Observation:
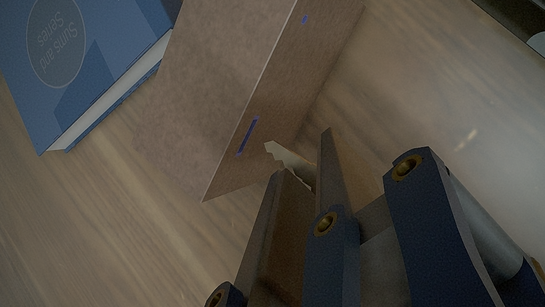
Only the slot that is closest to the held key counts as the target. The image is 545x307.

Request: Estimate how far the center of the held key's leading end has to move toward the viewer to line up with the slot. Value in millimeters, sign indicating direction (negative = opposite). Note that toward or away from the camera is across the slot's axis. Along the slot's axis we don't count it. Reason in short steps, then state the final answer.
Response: Leading end at [264, 142], slot at [247, 136]
Gap along the axis ≈ 9.5 mm
Pushed straight in, it lands at [247, 130]
Its miss has a component of 3.8 px toward the viewer
Scale that way ≈ 1.01 px/mm
Offset = 3.8 / 1.01 = 3.8 mm
Final answer: -3.8
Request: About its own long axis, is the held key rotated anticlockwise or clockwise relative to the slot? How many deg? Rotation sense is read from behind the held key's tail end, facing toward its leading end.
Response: 1 degree clockwise
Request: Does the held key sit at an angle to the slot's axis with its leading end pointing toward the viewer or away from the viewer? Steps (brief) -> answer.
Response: If it were straight, the held key would be seen about 69° from end-on
It's seen about 72° from end-on
Its tail end leans 72 - 69 = 3° away from the viewer, so its leading end points toward the viewer
Final answer: Toward
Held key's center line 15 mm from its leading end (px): [295, 162]
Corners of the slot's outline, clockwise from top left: [253, 119], [257, 119], [241, 152], [237, 153]
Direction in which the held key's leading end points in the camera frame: [-0.80, -0.54, 0.27]
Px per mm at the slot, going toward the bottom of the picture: 2.4
